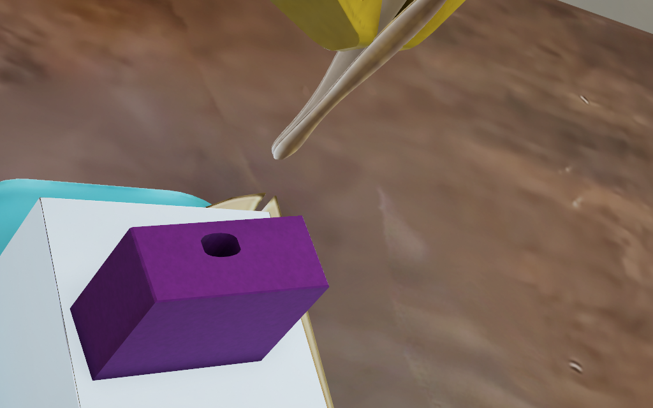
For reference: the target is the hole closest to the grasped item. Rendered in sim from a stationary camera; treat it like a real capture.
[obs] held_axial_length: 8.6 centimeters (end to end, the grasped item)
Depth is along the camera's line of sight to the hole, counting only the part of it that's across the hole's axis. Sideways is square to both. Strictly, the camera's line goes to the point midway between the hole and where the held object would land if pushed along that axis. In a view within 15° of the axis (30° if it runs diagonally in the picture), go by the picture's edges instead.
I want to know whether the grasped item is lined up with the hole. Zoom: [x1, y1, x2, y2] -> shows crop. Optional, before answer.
[120, 70, 360, 310]
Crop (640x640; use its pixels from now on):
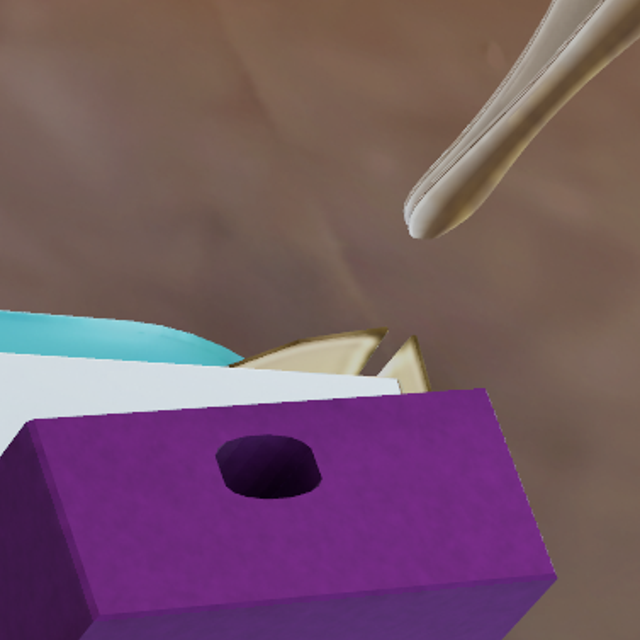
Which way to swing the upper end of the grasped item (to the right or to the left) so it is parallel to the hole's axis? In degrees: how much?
left, 1°
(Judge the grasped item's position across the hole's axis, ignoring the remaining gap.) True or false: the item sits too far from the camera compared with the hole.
False
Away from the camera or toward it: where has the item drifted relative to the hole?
Toward it
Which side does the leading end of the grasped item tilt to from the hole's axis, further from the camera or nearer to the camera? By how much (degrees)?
nearer, 1°
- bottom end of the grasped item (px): (422, 226)
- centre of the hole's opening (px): (268, 466)
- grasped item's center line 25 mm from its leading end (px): (571, 46)
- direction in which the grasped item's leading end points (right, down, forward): [-0.47, 0.52, 0.71]
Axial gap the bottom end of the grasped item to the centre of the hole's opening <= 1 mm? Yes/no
no
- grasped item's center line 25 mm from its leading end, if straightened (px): (566, 47)
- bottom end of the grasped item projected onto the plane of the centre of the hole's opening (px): (228, 466)
